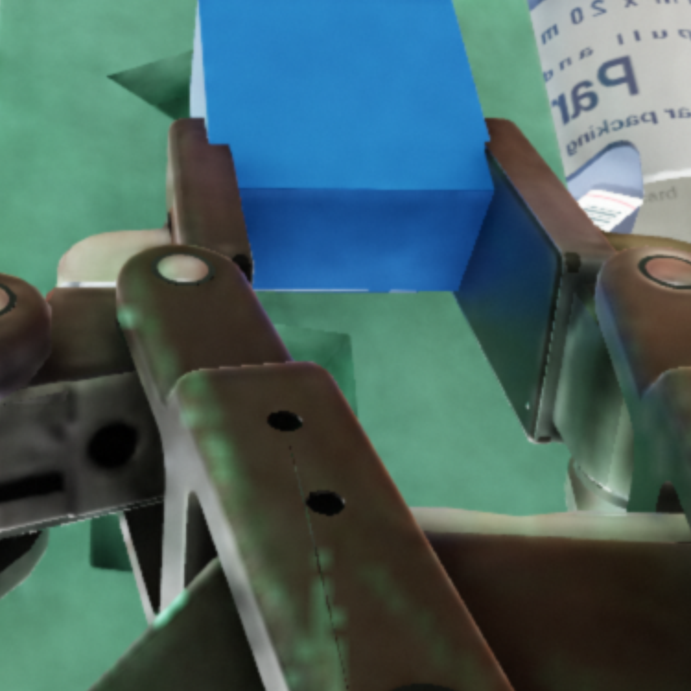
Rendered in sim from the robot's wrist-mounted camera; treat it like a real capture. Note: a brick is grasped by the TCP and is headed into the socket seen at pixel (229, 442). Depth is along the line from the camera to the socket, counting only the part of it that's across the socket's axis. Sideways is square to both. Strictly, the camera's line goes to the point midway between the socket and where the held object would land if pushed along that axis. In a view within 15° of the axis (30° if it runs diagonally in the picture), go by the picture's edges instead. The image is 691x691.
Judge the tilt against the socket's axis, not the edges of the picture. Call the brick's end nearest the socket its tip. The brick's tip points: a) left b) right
b

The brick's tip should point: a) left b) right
a

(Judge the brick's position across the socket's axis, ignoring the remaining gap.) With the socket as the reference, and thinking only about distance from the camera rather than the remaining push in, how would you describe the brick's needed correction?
Closer to the camera
